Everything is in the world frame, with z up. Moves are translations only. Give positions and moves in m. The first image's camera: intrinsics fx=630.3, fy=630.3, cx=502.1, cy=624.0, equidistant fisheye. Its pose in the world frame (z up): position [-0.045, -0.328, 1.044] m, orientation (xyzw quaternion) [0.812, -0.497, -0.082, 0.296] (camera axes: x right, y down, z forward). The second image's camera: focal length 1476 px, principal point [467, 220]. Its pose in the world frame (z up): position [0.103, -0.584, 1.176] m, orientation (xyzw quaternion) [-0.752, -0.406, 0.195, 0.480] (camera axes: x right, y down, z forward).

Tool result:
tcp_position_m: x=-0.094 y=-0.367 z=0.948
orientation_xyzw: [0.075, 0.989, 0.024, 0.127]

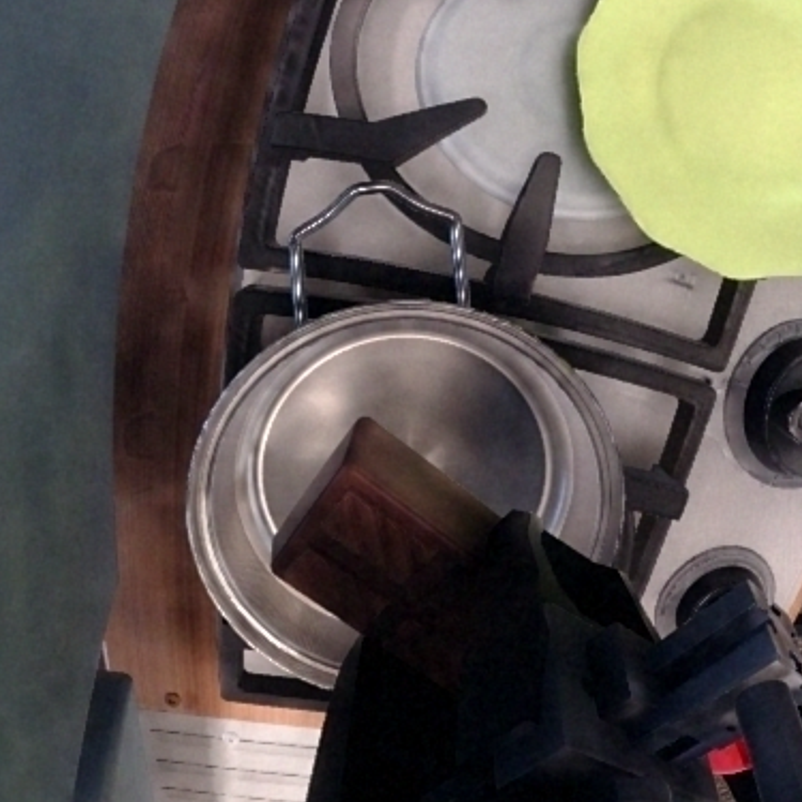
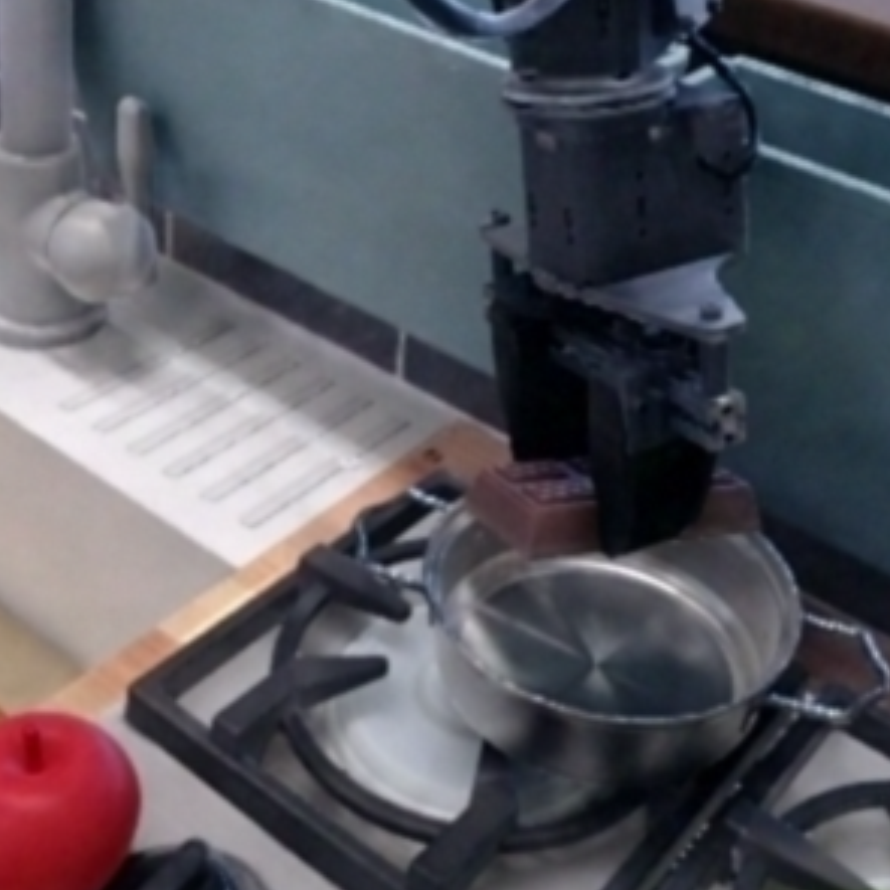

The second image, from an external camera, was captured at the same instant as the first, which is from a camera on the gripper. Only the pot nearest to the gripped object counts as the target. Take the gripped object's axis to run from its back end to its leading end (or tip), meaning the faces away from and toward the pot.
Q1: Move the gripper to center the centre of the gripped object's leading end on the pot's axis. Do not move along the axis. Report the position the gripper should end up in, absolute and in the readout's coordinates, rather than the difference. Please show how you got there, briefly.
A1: Now at x=-0.094 y=-0.367 z=0.948
Move by x=-0.005 y=0.009 z=0.000
x: -0.094 - 0.005 = -0.099
y: -0.367 + 0.009 = -0.358
z: 0.948 + 0.000 = 0.948
Final answer: x=-0.099 y=-0.358 z=0.948

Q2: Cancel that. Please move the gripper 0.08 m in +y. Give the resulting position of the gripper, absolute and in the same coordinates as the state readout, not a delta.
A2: x=-0.094 y=-0.287 z=0.948

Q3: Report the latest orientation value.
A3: [0.075, 0.989, 0.024, 0.127]
